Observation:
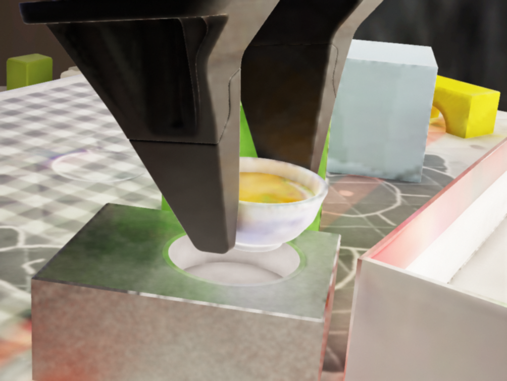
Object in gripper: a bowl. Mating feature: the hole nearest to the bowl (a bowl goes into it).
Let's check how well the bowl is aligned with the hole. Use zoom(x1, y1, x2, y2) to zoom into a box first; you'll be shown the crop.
zoom(80, 80, 370, 370)
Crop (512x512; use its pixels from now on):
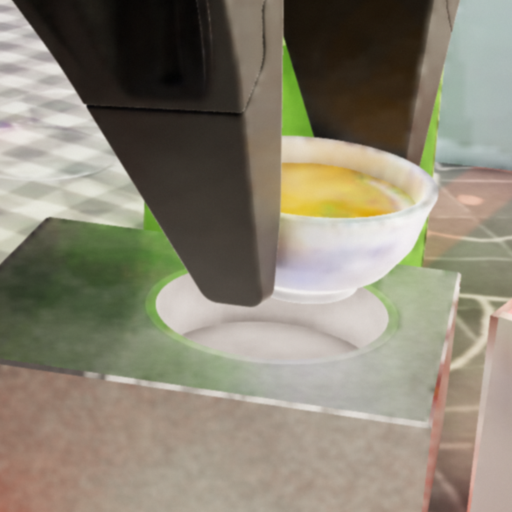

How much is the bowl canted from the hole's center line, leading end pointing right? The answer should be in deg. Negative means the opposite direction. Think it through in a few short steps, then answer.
Leading end at [301, 281]
10 mm back along its center line: [307, 225]
If it were straight, that would be at [306, 225]
The difference has a component of 0.8 px right
At about 6.04 px/mm, that's 0.8 / 6.04 = 0.1 mm
Its tail end leans asin(0.1 / 10) = 1° that way, so its leading end points left
Answer: -1

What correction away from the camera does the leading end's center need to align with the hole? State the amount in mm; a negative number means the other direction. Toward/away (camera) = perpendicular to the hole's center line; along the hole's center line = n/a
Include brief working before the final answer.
Leading end at [301, 281], hole at [272, 307]
Gap along the axis ≈ 3.3 mm
Pushed straight in, it lands at [300, 299]
Its miss has a component of 10.9 px farther from the camera
Scale that way ≈ 2.41 px/mm
Offset = 10.9 / 2.41 = 4.5 mm
Answer: -4.5

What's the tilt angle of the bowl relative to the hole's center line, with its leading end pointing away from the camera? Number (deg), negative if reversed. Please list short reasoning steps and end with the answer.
If it were straight, the bowl would be seen about 67° from end-on
It's seen about 67° from end-on
Its tail end leans 67 - 67 = 0°
Answer: 0

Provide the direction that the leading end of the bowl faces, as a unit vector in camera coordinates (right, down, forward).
[-0.09, 0.94, 0.34]
